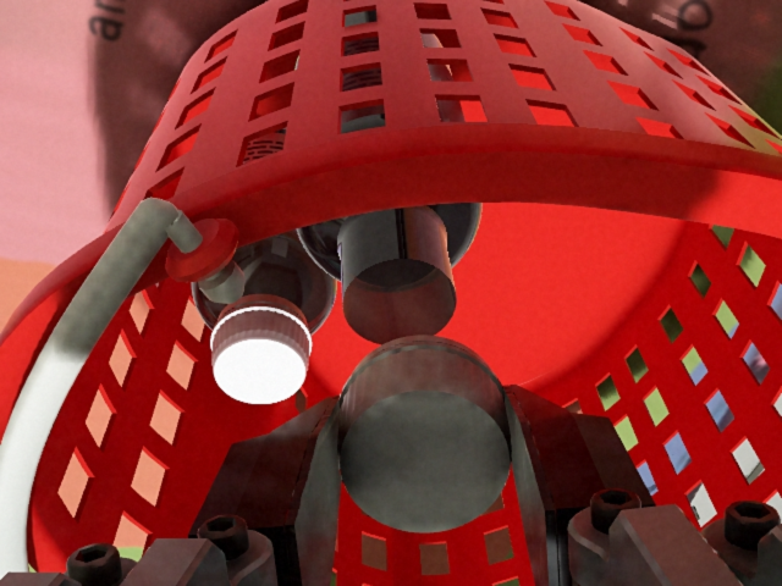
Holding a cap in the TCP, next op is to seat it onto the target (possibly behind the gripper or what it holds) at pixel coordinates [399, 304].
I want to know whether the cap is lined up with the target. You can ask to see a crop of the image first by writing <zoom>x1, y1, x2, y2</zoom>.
<zoom>230, 140, 600, 510</zoom>
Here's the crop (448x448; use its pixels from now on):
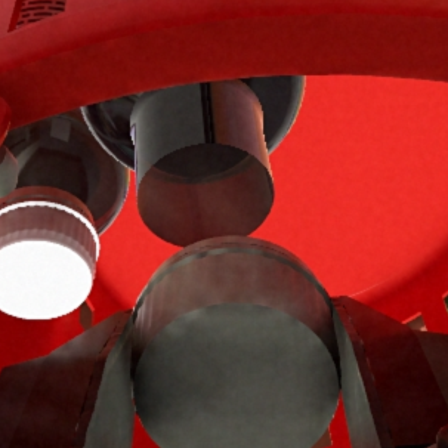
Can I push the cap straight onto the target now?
Not yet. Swing the cap's rear end 3.2° right and 16.1° away from the camera, pivoting on its leading end. Shift the cap 1.7 mm left and 8.4 mm towards the camera. Then slide it straight on.
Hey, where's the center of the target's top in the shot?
(206, 198)
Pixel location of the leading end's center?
(233, 320)
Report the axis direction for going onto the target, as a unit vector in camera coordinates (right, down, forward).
[-0.07, -0.63, 0.77]
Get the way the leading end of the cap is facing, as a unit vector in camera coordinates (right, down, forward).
[0.01, -0.40, 0.92]
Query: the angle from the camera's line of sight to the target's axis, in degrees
40.3
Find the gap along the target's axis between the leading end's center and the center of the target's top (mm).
18.7
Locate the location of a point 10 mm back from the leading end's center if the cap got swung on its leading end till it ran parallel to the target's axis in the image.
(240, 371)
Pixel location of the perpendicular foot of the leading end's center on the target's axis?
(216, 281)
